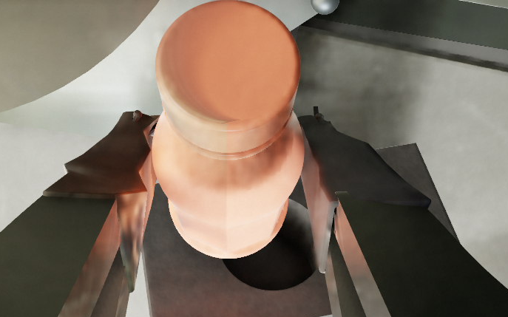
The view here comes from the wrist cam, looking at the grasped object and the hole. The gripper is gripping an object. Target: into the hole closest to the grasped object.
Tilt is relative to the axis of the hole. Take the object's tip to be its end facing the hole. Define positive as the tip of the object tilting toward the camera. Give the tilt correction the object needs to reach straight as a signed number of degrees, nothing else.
17
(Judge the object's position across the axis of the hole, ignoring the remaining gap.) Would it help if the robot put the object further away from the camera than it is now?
Yes
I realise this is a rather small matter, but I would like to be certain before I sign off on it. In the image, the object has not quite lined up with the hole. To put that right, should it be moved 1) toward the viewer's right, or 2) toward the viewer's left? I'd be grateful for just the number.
1
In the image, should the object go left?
No
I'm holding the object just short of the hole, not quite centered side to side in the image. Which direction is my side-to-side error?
Leftward.
